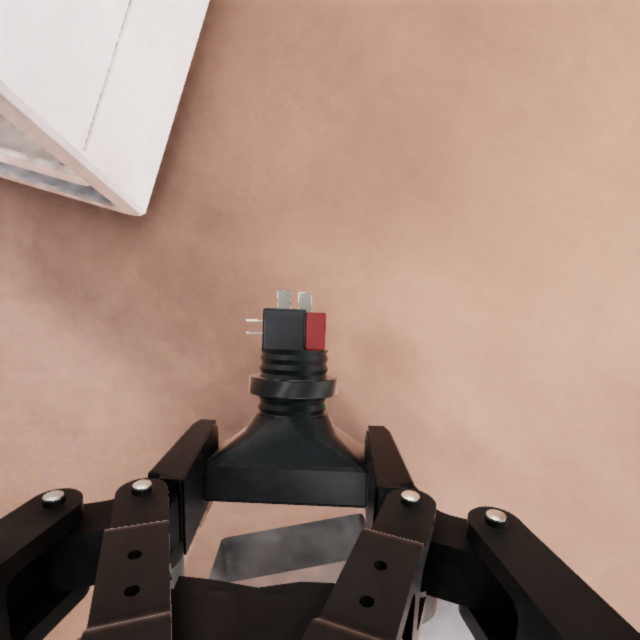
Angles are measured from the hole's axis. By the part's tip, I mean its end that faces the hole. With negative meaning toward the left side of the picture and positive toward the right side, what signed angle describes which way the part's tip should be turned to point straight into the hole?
+10°

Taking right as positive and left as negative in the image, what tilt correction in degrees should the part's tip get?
10°

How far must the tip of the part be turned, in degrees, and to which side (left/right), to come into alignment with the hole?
10 degrees, right

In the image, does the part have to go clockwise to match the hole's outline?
No.

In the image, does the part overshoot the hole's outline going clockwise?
Yes.

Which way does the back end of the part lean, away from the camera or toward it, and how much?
Toward the camera, 3 degrees.

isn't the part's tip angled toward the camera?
no

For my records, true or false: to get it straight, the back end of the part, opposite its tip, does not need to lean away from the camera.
False

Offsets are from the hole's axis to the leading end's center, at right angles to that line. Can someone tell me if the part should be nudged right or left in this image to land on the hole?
It should be nudged left.

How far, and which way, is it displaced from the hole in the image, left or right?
1.5 mm right

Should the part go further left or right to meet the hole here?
left
